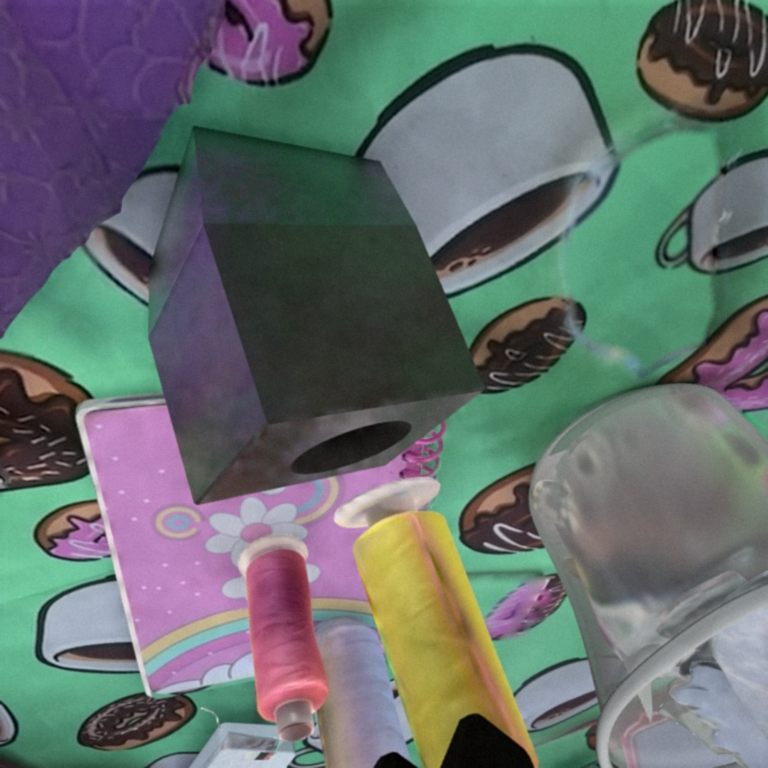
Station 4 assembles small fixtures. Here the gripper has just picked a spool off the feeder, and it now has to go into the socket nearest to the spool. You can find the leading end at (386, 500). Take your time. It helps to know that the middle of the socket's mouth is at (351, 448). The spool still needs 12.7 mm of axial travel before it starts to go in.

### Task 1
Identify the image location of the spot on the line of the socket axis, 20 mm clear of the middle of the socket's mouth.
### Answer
(383, 539)
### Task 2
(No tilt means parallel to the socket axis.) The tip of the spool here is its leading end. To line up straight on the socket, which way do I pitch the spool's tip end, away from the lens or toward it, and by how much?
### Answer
Toward the lens, 7°
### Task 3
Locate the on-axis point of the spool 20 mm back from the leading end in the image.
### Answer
(419, 593)
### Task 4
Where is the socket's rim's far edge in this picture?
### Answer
(357, 462)
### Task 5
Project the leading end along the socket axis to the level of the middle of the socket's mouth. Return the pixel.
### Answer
(366, 443)
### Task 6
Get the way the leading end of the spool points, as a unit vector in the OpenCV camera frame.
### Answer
[-0.32, -0.84, 0.43]
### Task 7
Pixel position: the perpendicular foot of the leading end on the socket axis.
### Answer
(371, 505)
